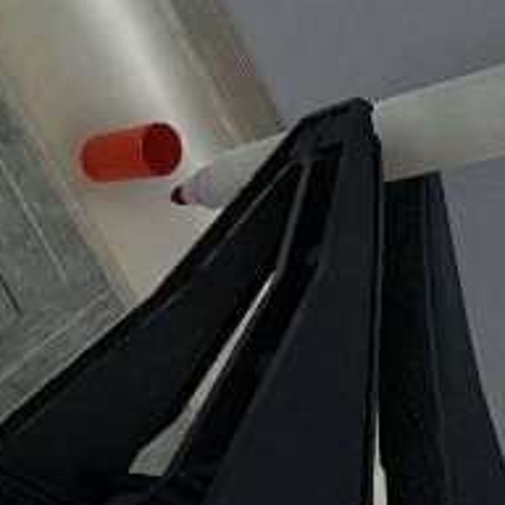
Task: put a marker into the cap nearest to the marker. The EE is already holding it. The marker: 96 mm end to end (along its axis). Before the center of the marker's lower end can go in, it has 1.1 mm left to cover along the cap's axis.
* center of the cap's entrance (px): x=161, y=149
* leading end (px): x=172, y=197
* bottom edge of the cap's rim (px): x=163, y=172
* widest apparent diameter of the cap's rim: 47 px
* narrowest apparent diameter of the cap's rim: 38 px
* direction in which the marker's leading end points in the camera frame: [-0.56, 0.24, 0.79]
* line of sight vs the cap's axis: 35°
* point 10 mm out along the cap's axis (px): x=192, y=144
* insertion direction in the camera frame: [-0.61, 0.14, 0.78]
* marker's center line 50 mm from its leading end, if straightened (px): x=365, y=183
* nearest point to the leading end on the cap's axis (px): x=164, y=148
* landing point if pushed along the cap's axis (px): x=169, y=198

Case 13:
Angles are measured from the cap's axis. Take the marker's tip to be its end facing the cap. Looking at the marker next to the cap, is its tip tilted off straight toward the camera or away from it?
Its tip is tilted off away from the camera.

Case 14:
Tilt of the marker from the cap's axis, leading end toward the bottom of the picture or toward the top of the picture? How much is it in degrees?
down, 6°

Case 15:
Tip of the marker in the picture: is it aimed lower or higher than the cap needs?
lower

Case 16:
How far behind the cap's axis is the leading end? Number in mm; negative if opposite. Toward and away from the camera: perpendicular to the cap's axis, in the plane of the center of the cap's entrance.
0.7
